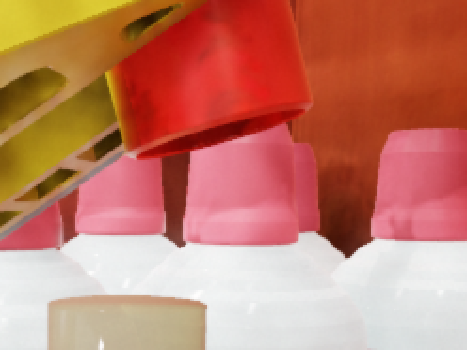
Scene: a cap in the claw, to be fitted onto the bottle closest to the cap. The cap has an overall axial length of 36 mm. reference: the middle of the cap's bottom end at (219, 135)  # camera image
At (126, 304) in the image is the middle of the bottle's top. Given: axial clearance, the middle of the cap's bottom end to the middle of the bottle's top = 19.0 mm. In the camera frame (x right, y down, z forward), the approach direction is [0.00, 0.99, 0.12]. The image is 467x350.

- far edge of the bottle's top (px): (130, 294)
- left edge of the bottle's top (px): (47, 302)
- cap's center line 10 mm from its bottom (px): (197, 46)
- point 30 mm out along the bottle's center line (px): (129, 37)
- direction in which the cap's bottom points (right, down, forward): [0.25, 0.97, 0.05]
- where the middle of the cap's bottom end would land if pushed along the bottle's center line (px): (215, 307)
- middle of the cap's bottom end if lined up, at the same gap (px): (128, 137)
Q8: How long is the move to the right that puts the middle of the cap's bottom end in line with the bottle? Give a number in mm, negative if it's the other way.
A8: -10.1
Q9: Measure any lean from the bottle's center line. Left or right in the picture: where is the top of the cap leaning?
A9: Left
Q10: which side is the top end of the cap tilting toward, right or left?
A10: left
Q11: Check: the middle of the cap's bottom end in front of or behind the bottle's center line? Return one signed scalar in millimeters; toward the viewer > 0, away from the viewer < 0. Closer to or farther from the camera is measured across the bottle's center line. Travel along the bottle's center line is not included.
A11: 1.9
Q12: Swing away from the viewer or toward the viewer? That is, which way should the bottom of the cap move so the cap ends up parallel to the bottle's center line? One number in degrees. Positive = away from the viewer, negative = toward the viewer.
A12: 3
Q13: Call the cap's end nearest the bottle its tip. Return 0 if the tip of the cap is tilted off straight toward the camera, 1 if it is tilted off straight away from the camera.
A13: 0
